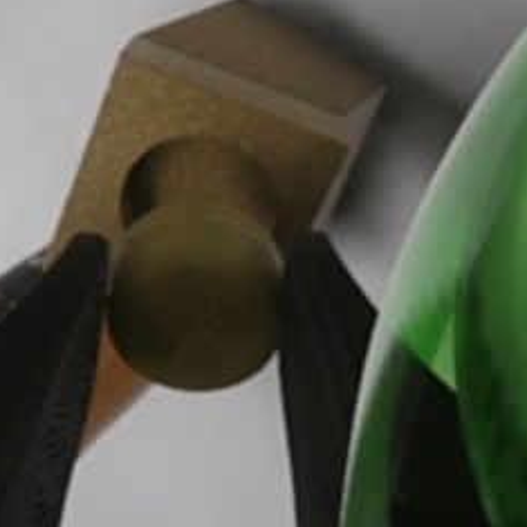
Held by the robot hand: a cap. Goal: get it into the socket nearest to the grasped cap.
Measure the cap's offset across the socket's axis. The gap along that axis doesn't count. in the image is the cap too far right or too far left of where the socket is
too far right
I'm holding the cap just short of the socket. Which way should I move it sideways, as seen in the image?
Left.
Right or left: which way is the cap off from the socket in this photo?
It's off to the right.
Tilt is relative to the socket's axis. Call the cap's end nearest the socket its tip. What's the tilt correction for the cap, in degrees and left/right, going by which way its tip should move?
4° right
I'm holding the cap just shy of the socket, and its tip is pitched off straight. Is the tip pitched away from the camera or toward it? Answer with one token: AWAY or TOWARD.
TOWARD
